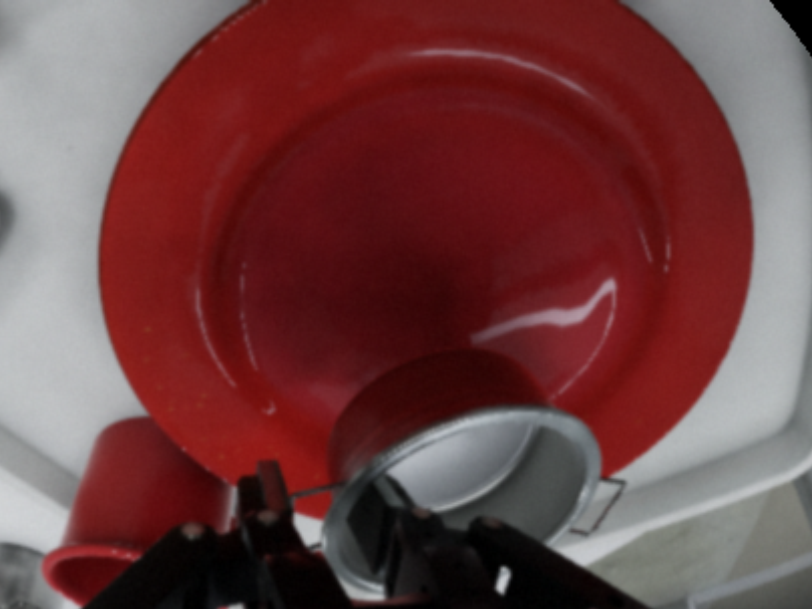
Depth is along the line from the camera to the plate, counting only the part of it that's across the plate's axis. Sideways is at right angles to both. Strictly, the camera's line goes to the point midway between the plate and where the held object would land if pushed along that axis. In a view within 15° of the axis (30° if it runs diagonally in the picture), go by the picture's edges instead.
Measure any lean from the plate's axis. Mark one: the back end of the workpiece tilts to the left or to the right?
right
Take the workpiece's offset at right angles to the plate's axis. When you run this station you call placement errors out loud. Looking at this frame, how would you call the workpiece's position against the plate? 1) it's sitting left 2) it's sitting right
1
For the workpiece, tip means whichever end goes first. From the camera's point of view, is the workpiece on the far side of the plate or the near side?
The far side
